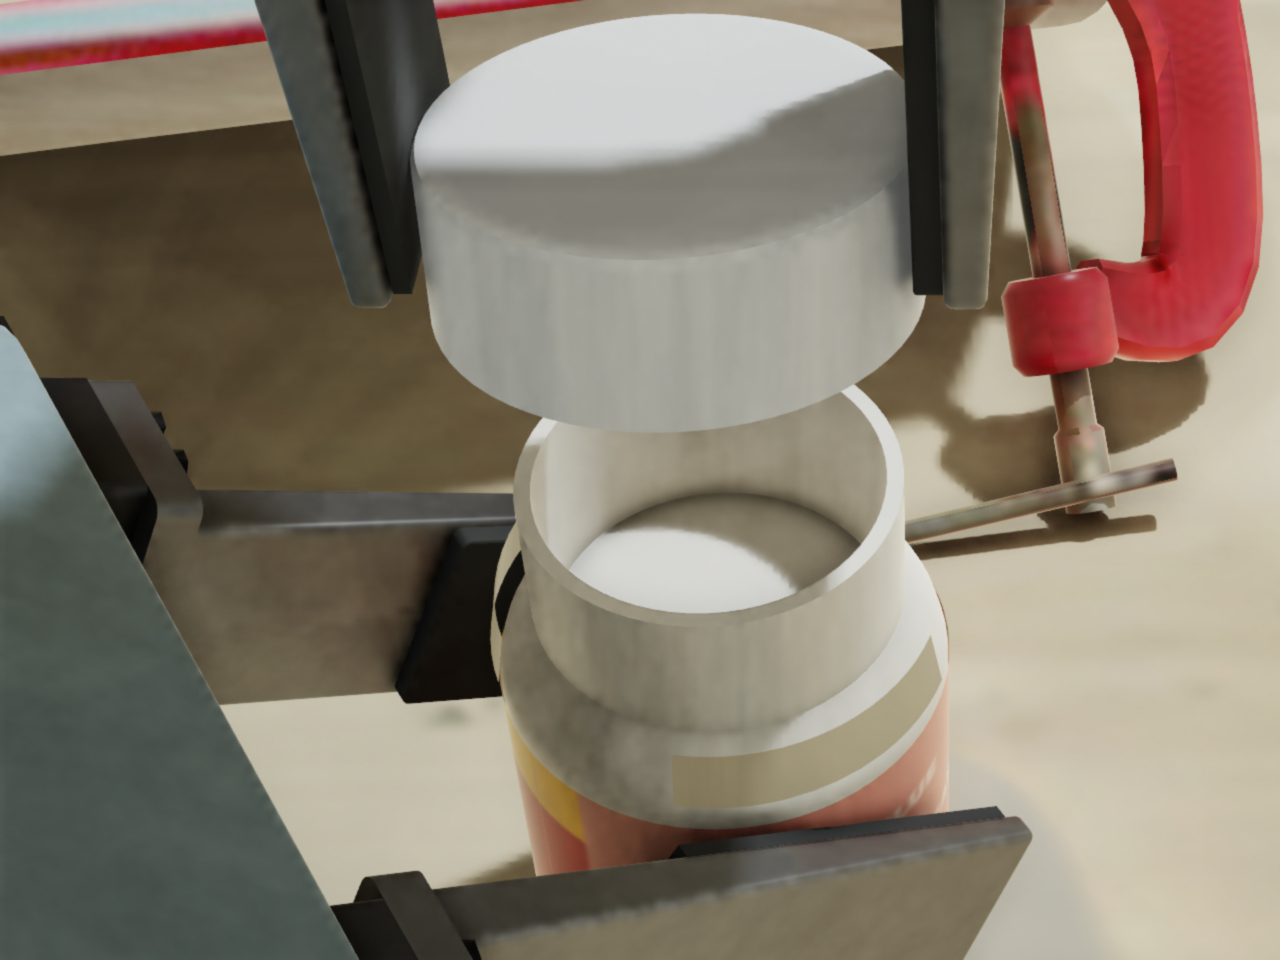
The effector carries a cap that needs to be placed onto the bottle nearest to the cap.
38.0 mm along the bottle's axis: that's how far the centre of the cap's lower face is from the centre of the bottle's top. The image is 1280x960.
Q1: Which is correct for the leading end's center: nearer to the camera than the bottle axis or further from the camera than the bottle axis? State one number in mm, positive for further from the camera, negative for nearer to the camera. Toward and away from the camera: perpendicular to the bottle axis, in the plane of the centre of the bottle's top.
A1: -8.8

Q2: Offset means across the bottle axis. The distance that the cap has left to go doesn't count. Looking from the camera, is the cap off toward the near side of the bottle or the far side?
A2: Near side

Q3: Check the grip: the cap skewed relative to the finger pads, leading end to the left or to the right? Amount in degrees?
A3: left, 1°

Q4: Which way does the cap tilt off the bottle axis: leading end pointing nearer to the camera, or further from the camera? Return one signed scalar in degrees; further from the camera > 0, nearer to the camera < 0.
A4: -10

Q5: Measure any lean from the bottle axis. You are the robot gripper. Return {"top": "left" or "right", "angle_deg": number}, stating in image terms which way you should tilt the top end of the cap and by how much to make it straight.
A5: {"top": "left", "angle_deg": 2}

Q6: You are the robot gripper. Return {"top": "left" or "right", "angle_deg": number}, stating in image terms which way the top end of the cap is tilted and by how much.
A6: {"top": "right", "angle_deg": 2}

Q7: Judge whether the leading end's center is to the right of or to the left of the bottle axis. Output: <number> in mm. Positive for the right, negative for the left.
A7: -1.1

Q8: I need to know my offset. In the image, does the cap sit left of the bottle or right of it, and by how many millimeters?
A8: Left of it, 1.1 mm

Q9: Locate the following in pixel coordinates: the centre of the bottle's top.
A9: (707, 476)

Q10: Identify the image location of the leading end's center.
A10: (677, 290)

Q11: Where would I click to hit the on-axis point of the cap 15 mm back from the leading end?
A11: (668, 165)

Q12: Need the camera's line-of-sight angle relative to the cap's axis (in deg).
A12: 58°

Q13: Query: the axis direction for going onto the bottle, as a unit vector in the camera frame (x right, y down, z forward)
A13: [0.09, 0.69, 0.72]

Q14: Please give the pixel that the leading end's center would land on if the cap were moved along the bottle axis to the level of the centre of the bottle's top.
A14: (703, 532)

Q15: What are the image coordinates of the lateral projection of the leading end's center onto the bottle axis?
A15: (681, 234)
